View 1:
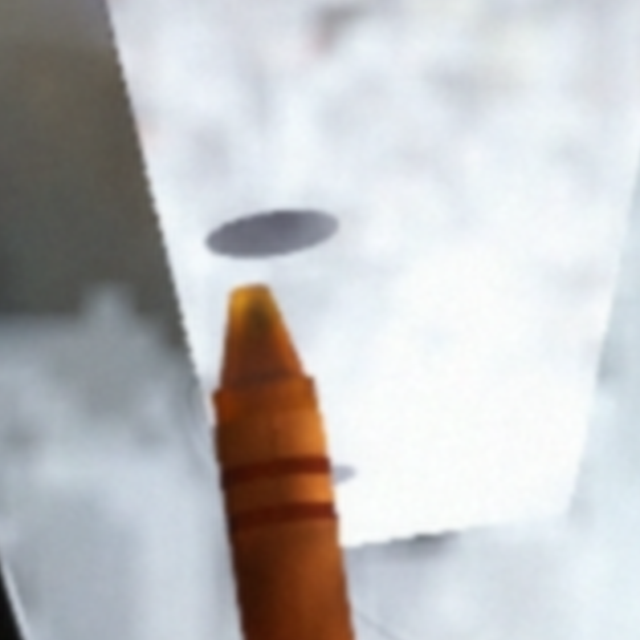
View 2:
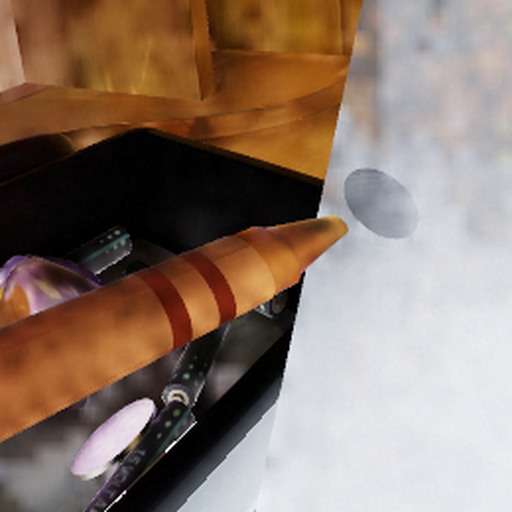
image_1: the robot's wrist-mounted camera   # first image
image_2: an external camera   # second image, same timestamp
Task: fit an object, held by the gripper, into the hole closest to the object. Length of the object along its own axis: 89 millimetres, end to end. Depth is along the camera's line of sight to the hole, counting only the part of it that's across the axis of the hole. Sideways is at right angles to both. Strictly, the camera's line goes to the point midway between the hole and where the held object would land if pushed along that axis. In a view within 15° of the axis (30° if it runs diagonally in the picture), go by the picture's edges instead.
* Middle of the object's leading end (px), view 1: (249, 287)
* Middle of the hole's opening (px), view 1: (272, 234)
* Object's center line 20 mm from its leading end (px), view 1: (274, 470)
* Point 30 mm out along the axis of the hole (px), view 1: (311, 491)
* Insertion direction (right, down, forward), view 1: [-0.13, -0.94, 0.30]
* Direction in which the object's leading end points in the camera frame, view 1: [-0.14, -0.99, 0.07]
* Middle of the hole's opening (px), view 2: (378, 202)
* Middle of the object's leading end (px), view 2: (339, 223)
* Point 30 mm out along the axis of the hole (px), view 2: (177, 228)
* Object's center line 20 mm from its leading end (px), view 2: (204, 286)
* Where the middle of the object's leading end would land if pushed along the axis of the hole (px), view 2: (356, 220)
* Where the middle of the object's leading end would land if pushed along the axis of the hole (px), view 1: (245, 259)

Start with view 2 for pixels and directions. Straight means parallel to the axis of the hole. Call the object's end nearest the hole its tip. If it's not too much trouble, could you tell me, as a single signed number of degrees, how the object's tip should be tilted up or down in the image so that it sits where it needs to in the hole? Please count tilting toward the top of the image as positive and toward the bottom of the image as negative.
-12°

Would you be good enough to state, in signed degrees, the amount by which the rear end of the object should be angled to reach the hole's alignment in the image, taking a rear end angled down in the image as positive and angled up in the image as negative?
-12°

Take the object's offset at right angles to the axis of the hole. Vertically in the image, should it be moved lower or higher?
Higher

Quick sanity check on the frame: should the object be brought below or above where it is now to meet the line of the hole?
Above

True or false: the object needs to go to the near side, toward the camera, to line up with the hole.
True

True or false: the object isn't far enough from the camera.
False

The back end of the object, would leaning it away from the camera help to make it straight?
No

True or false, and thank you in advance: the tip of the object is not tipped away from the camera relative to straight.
True
